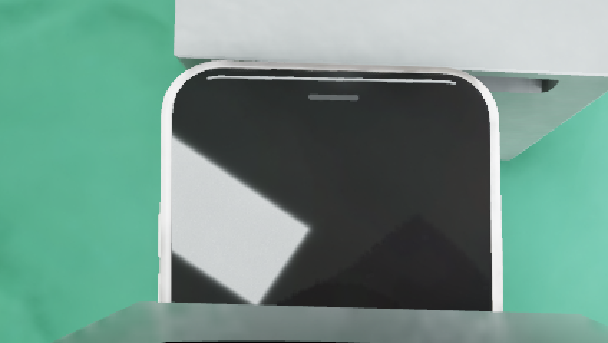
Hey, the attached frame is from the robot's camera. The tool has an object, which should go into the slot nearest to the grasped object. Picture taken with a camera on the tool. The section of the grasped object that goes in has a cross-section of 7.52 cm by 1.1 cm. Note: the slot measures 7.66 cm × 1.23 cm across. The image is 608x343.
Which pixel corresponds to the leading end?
[334, 68]

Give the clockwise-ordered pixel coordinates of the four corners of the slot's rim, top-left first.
[242, 65], [562, 79], [545, 94], [249, 81]

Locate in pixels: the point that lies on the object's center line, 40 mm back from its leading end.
[334, 244]

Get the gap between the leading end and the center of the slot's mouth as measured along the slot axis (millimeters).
1.2 mm

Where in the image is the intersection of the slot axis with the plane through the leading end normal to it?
[401, 85]

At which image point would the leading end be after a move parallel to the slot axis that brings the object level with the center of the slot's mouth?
[334, 63]

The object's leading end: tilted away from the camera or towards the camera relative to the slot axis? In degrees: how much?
Away, 1°

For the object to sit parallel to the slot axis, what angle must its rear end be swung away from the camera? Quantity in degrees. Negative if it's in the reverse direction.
1

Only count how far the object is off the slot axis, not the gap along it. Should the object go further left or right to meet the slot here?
right

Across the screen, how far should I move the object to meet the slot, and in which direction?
15.9 mm to the right

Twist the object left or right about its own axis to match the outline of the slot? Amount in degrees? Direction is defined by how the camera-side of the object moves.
Left, 1°

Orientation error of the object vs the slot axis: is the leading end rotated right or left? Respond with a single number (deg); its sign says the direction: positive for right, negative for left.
-1

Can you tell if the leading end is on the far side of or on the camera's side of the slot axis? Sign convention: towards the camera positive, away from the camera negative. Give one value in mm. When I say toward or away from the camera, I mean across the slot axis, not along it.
11.2
